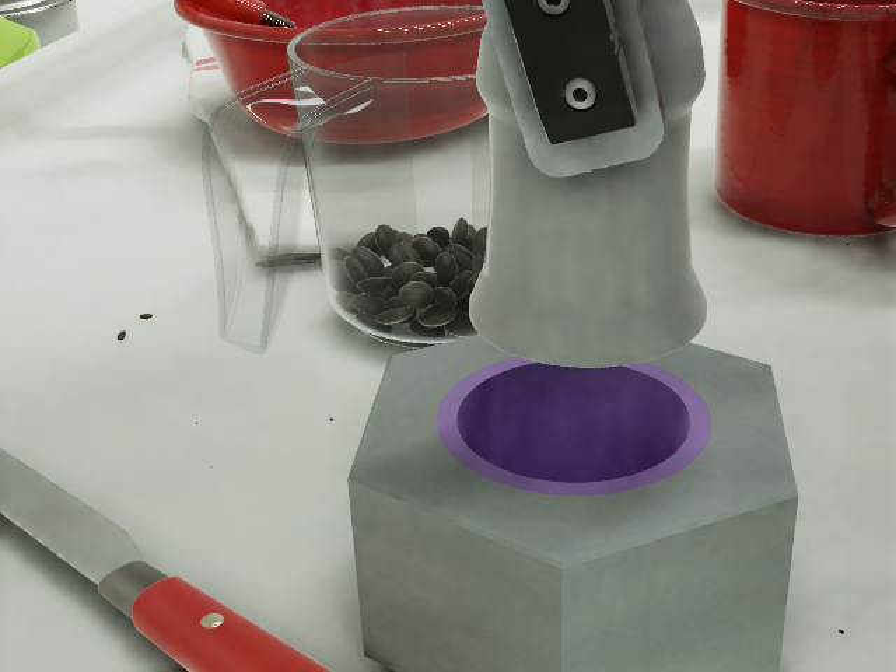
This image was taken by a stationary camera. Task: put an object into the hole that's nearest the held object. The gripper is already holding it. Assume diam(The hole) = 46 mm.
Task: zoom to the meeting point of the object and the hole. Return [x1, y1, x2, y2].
[350, 130, 880, 660]
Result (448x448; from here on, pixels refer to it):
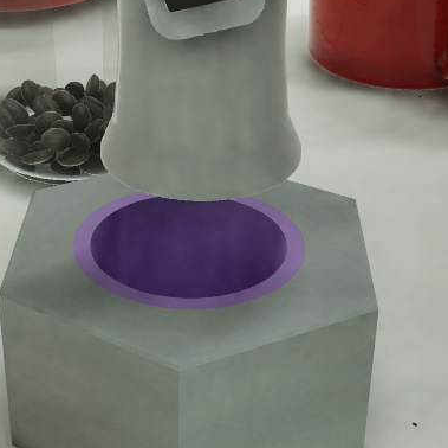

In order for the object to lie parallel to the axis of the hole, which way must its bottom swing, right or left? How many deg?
0.0°

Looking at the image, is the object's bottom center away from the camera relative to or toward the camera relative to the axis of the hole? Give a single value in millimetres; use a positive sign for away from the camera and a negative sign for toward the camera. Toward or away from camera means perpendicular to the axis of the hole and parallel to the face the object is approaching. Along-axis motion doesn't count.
-1.8

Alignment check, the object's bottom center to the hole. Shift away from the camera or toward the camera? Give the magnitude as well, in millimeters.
away, 1.8 mm

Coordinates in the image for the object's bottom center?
(199, 154)

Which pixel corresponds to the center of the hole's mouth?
(187, 242)

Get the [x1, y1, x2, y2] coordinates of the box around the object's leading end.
[100, 113, 300, 203]

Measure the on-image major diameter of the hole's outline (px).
197 px

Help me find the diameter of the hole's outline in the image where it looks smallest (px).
104 px

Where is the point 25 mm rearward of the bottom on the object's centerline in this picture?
(201, 48)

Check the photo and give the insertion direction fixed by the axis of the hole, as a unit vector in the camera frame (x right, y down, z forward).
[0.04, 0.88, 0.47]

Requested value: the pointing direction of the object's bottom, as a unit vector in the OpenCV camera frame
[0.04, 0.89, 0.46]

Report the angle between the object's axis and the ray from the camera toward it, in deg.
63.5°

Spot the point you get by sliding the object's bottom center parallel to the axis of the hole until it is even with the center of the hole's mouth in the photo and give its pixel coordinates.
(198, 246)

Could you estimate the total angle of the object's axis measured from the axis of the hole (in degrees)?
0.5°
